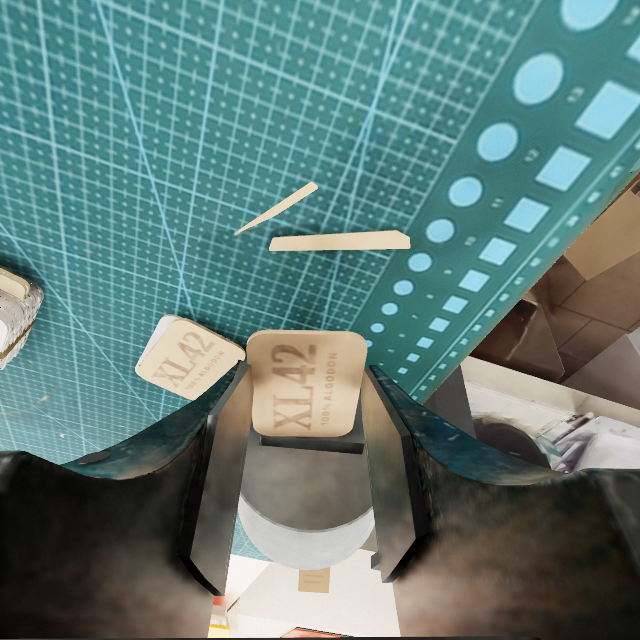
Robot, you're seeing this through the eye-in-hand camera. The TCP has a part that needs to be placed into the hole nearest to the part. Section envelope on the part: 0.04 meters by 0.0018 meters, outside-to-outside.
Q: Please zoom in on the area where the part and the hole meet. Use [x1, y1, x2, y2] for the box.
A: [190, 270, 420, 500]
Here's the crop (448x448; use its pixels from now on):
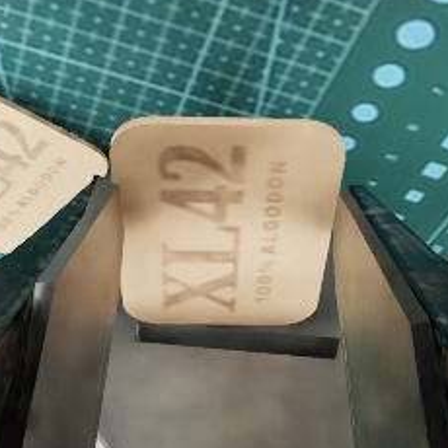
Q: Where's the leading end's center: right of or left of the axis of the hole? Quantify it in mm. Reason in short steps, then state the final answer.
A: Leading end at (219, 320), hole at (238, 339)
Gap along the axis ≈ 1.3 mm
Pushed straight in, it lands at (219, 324)
Its miss has a component of 19.3 px left
Scale that way ≈ 4.71 px/mm
Offset = 19.3 / 4.71 = 4.1 mm
Answer: left, 4.1 mm
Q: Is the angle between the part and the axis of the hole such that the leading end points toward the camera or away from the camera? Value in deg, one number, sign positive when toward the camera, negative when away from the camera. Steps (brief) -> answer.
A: If it were straight, the part would be seen about 31° from end-on
It's seen about 32° from end-on
Its tail end leans 32 - 31 = 1° away from the camera, so its leading end points toward the camera
Answer: 1
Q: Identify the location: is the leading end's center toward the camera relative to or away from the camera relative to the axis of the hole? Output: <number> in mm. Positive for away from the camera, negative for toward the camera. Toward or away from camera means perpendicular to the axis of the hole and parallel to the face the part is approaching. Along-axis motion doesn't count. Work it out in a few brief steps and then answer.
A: Leading end at (219, 320), hole at (238, 339)
Gap along the axis ≈ 1.3 mm
Pushed straight in, it lands at (219, 324)
Its miss has a component of 14.8 px away from the camera
Scale that way ≈ 4.25 px/mm
Offset = 14.8 / 4.25 = 3.5 mm
Answer: 3.5
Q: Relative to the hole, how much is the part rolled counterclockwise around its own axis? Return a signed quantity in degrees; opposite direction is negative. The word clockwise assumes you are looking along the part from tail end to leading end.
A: 5
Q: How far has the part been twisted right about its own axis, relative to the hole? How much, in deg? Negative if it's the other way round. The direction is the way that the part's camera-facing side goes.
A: 5
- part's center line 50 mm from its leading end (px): (228, 159)
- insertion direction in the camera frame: [-0.05, 0.72, 0.69]
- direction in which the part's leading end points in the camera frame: [-0.06, 0.74, 0.67]
